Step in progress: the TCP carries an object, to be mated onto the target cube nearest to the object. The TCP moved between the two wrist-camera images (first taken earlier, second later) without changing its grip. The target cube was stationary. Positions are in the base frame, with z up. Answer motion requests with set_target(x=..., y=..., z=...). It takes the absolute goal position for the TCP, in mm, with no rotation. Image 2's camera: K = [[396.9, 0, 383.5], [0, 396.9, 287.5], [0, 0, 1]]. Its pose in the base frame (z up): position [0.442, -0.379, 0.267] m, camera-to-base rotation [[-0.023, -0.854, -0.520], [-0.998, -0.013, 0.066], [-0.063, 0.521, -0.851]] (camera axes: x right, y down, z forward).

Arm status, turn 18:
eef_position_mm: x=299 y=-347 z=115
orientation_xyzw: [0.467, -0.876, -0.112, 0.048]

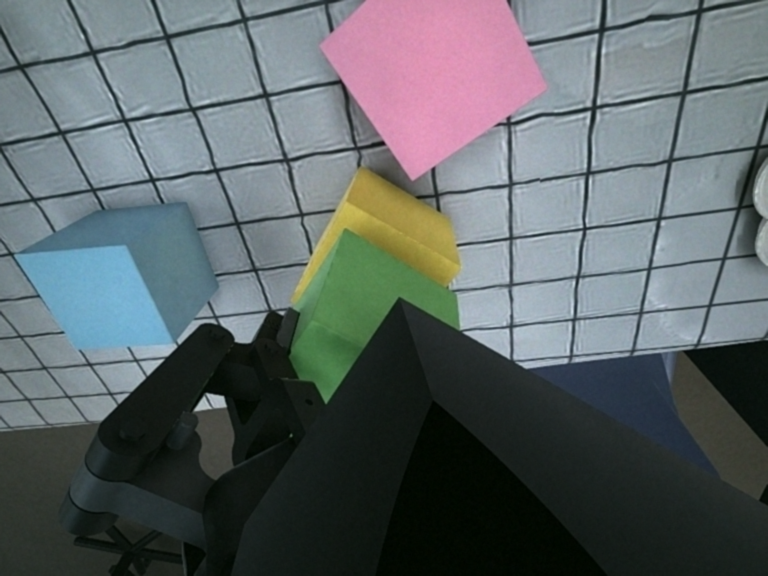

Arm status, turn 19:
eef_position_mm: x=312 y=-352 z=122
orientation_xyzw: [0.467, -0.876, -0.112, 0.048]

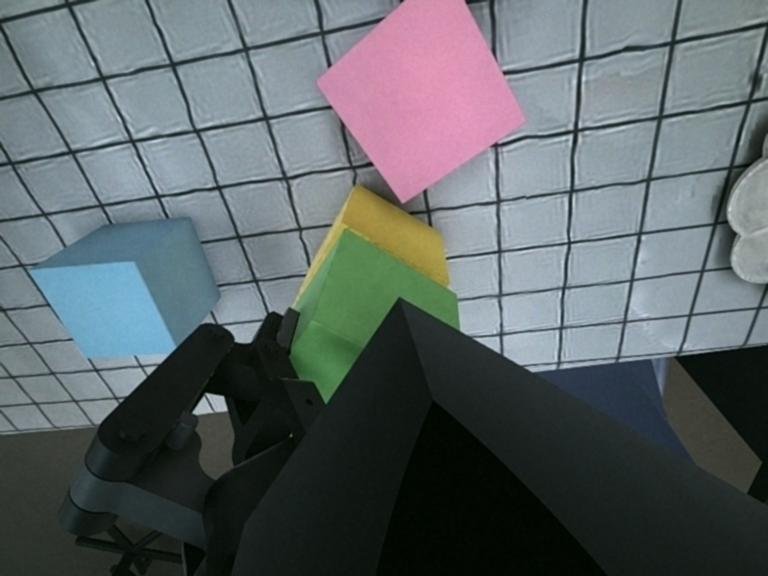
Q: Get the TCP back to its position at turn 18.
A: set_target(x=299, y=-347, z=115)
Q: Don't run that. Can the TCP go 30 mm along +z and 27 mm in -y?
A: set_target(x=312, y=-379, z=152)
